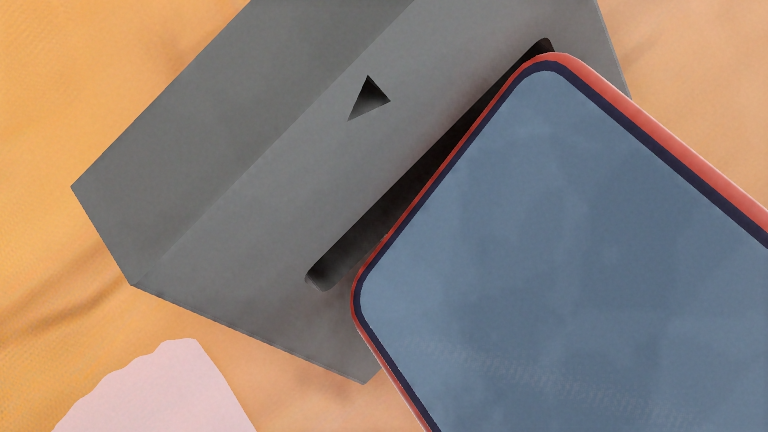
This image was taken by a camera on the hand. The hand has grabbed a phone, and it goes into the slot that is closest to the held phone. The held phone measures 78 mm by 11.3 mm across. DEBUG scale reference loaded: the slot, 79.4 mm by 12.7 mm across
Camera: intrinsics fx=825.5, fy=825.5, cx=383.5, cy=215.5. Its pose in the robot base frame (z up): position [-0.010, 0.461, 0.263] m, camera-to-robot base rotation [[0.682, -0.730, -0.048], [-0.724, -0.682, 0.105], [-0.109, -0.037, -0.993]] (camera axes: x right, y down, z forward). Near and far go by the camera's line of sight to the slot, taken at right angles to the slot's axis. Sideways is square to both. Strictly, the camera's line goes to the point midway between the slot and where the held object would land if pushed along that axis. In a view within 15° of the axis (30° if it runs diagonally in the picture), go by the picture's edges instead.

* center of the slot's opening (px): (431, 168)
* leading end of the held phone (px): (443, 178)
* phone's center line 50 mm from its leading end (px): (583, 333)
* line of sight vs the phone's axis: 53.4 deg
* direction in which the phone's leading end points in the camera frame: [-0.49, -0.63, 0.61]
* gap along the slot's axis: 5.6 mm
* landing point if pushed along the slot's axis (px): (429, 164)
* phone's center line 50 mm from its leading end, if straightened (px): (599, 327)
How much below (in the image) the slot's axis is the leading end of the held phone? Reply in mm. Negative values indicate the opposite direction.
-0.3
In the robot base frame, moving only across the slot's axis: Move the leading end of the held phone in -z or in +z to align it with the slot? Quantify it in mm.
-z, 1.8 mm
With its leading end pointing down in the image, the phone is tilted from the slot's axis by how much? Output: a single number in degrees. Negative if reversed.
-3.5
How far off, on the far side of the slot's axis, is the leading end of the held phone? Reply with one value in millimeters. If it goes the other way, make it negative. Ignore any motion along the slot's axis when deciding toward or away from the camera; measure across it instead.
-2.0
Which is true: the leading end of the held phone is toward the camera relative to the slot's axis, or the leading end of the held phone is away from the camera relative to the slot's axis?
toward
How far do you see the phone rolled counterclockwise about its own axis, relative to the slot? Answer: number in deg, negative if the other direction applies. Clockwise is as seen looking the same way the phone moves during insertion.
16.2
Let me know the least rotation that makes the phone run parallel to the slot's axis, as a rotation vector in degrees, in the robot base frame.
[4, 2, 3]
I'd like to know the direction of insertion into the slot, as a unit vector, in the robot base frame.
[0.03, 0.89, -0.46]
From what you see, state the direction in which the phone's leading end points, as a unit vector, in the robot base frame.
[0.09, 0.85, -0.52]
